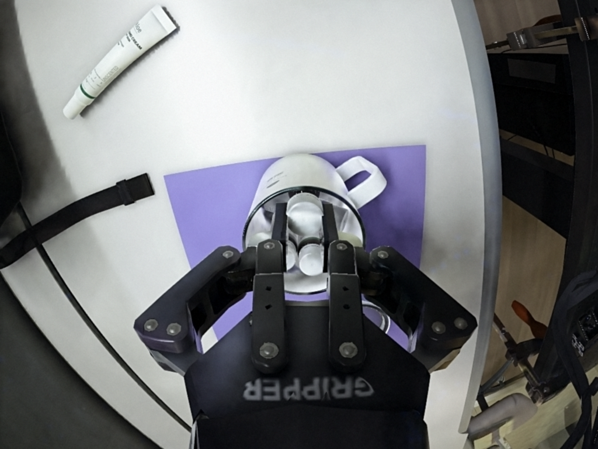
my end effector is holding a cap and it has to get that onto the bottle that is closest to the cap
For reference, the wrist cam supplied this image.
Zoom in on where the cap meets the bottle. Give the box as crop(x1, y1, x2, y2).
crop(240, 130, 340, 230)
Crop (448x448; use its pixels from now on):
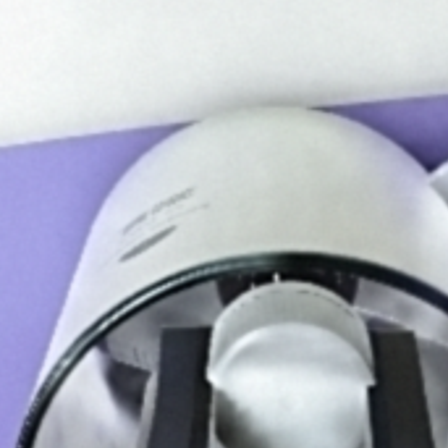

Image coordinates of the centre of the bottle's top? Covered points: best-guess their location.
[289, 296]

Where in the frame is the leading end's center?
[289, 358]

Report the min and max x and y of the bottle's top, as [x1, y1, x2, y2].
[237, 247, 341, 344]

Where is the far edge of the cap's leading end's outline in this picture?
[294, 432]

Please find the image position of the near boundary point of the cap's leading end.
[283, 280]

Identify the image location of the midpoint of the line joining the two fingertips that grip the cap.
[288, 391]

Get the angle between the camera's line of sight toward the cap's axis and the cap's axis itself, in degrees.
24

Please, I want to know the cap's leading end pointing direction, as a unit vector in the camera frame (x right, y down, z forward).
[0.00, -0.44, 0.90]

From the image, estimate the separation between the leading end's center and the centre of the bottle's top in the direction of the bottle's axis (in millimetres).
35.5

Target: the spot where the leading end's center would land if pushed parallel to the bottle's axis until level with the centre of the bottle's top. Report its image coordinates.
[283, 269]

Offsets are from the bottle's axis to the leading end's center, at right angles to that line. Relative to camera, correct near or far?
Far

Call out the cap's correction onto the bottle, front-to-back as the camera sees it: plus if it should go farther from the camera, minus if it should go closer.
+4.6 mm
